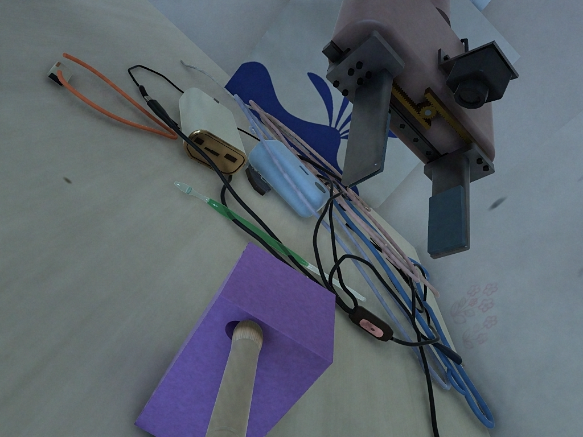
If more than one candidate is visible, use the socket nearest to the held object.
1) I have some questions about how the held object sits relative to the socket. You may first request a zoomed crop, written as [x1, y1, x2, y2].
[170, 280, 300, 410]
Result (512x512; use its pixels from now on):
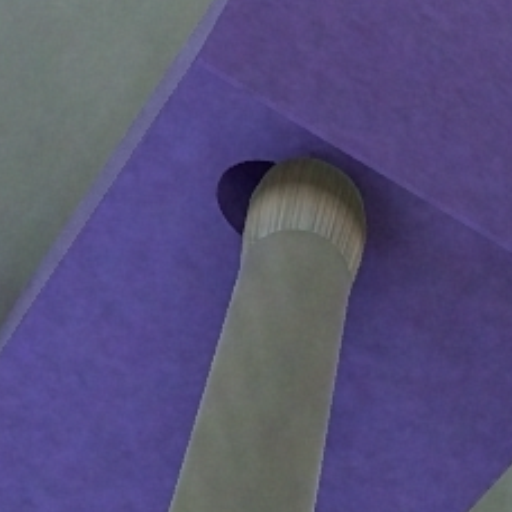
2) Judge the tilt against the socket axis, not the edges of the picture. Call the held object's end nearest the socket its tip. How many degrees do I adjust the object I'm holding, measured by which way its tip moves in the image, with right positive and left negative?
4°
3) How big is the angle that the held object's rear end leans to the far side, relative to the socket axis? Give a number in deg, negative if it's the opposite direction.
-9
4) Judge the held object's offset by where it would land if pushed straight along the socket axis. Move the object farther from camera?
Yes
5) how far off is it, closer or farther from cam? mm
closer, 4.3 mm
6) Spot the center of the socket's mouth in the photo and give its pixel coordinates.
(274, 208)
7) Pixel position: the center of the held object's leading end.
(315, 188)
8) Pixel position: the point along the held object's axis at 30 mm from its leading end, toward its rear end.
(260, 429)
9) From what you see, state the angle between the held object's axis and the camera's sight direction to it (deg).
31 deg
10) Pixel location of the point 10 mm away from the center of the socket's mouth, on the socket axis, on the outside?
(243, 287)
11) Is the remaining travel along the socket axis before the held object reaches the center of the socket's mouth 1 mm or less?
Yes
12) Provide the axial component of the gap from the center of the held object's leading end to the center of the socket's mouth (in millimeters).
0.9 mm
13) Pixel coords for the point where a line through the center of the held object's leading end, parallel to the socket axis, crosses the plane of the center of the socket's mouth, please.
(317, 182)
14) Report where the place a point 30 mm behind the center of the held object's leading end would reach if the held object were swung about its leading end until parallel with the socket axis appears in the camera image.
(210, 470)
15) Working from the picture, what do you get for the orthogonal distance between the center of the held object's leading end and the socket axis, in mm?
5.0 mm
